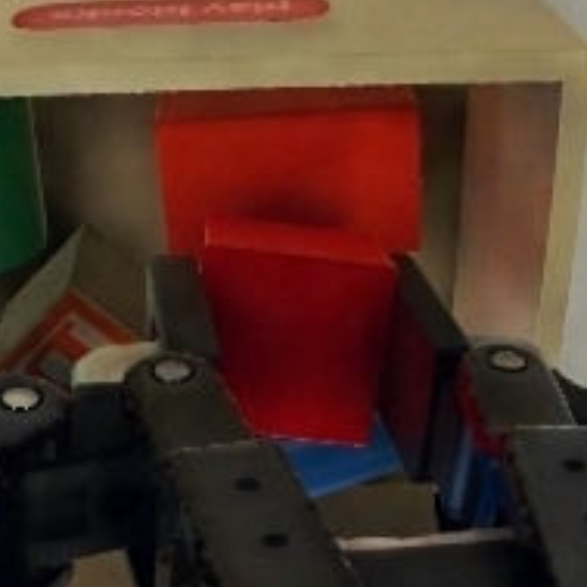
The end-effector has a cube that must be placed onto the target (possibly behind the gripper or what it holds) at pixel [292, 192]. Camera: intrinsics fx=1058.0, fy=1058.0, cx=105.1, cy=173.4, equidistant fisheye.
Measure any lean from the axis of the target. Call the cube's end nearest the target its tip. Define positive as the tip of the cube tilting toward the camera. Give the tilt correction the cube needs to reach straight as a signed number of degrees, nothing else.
16.0
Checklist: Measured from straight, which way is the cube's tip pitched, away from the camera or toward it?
The tip is pitched 16.0° away from the camera.
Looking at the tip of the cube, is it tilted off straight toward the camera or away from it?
Away
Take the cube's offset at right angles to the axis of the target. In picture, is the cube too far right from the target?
No
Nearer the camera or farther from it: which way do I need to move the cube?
Nearer the camera.
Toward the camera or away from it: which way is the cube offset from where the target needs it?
Away
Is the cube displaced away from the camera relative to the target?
Yes
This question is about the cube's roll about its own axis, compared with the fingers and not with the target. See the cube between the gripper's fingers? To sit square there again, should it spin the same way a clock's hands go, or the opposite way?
It should spin the opposite way to a clock's hands, by 5.8°.
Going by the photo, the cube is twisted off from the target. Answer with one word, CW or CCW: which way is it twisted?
CW
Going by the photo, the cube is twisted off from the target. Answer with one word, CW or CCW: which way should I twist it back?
CCW
